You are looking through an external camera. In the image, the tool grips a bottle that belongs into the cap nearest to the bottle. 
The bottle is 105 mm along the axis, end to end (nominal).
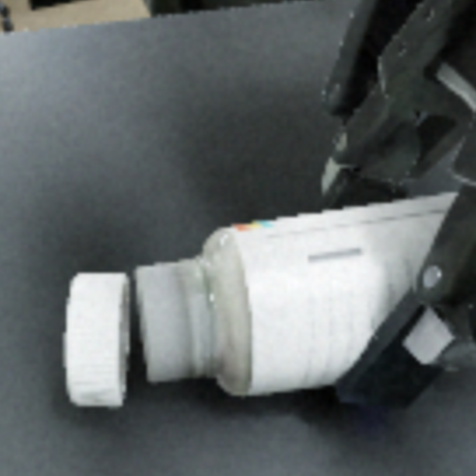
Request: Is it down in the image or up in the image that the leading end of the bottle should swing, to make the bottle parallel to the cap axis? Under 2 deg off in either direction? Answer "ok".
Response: Up
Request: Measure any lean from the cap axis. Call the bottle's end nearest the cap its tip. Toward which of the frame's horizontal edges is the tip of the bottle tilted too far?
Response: Toward the bottom edge
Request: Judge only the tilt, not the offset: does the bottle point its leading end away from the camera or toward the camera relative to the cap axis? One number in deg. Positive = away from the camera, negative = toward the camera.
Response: -5
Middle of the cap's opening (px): (123, 340)
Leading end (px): (143, 326)
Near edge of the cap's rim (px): (118, 341)
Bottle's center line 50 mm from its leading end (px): (310, 302)
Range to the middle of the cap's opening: 18.3 cm
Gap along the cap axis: 6 mm
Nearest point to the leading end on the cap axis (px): (142, 341)
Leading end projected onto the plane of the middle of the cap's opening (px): (124, 325)
